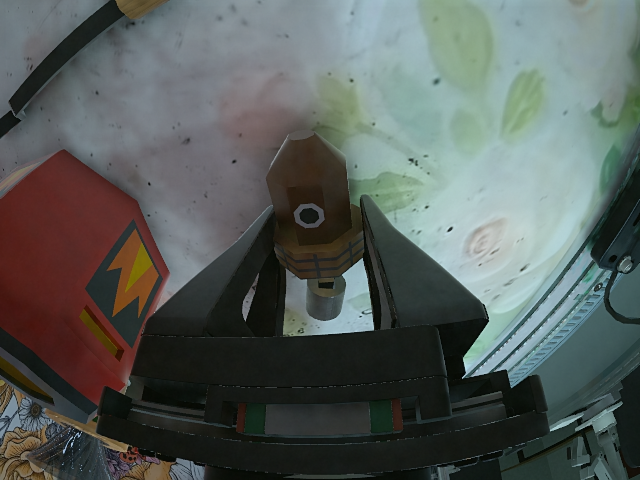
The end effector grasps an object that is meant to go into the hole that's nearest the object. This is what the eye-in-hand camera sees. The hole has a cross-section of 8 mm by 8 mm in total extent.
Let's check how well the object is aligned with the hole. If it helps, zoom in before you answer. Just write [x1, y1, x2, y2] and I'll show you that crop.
[270, 210, 370, 310]
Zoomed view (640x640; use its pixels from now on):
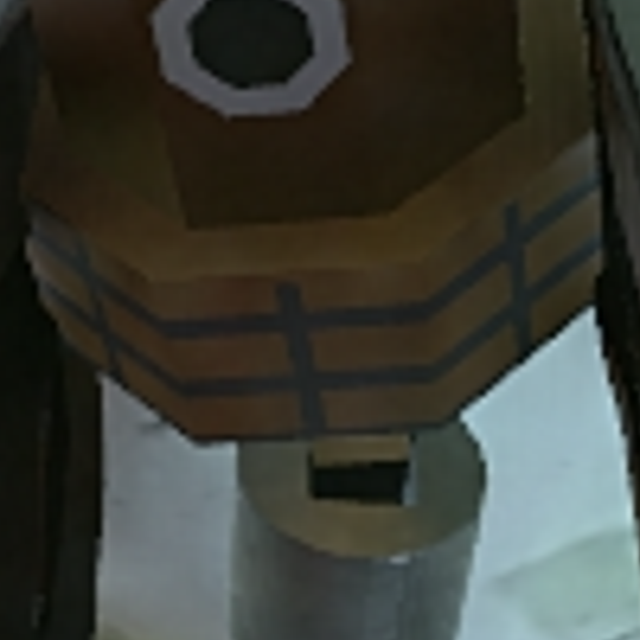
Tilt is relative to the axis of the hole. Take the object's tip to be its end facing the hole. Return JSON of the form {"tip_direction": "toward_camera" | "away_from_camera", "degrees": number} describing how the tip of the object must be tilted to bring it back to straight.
{"tip_direction": "toward_camera", "degrees": 3}
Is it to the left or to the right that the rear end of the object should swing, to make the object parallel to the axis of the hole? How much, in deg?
12° right
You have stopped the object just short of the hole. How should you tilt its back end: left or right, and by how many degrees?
Right, 12°
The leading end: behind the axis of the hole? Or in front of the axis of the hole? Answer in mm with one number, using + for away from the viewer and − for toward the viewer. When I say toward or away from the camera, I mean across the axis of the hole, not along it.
2.0
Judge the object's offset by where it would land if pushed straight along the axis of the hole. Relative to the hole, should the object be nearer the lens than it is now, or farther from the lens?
Nearer
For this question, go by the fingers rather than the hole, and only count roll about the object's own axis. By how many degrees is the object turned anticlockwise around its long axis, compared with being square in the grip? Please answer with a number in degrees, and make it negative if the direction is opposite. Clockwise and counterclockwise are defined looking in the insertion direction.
-1
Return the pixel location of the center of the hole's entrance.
(362, 463)
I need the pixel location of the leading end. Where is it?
(363, 429)
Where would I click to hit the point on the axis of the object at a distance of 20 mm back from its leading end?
(326, 228)
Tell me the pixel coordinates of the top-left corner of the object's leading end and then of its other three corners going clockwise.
(318, 397), (411, 391), (410, 461), (314, 467)
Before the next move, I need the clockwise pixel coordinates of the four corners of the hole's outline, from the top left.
(308, 422), (414, 427), (418, 505), (308, 500)
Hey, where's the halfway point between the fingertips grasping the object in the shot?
(311, 25)
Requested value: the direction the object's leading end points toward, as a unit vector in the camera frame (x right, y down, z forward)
[0.14, 0.75, 0.64]
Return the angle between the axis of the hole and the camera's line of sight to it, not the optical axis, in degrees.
44
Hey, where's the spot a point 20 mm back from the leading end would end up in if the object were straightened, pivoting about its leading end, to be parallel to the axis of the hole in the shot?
(390, 219)
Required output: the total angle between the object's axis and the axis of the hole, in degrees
12
